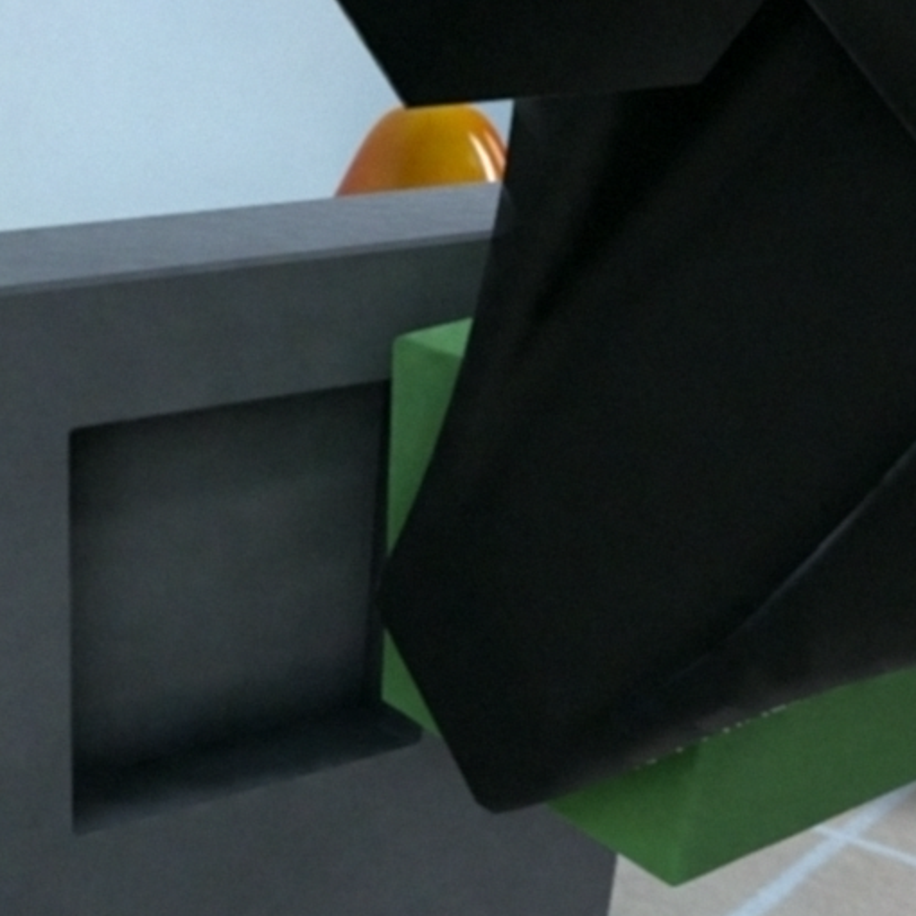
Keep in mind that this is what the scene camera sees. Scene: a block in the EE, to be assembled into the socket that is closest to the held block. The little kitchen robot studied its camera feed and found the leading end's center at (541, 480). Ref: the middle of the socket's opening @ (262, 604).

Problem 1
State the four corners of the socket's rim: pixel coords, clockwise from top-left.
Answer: (63, 428), (455, 367), (421, 745), (72, 837)
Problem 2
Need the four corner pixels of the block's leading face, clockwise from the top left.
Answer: (386, 336), (709, 252), (667, 597), (379, 700)
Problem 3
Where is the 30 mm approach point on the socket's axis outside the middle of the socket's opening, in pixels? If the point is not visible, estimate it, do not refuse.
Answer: (481, 734)
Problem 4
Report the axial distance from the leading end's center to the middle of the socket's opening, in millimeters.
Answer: 9.3 mm
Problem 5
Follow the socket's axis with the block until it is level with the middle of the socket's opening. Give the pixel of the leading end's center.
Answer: (472, 455)
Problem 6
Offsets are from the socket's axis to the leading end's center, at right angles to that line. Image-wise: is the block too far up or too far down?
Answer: Too far up
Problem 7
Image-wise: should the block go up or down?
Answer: Down
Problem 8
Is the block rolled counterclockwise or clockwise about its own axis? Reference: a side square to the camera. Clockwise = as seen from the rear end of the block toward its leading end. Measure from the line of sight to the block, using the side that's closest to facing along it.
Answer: counterclockwise
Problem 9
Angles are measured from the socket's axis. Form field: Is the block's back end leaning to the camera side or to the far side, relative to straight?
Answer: The back end leans 2° to the far side.
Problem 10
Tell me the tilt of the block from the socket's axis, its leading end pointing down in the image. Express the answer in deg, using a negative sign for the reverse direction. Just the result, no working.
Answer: -1
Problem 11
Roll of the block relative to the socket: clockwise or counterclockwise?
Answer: counterclockwise
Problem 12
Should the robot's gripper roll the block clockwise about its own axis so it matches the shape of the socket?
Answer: yes
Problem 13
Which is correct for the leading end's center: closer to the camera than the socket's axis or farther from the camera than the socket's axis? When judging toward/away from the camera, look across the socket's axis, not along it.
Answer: farther
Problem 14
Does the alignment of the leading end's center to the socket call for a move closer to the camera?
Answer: yes
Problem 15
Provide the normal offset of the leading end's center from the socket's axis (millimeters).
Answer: 25.1 mm
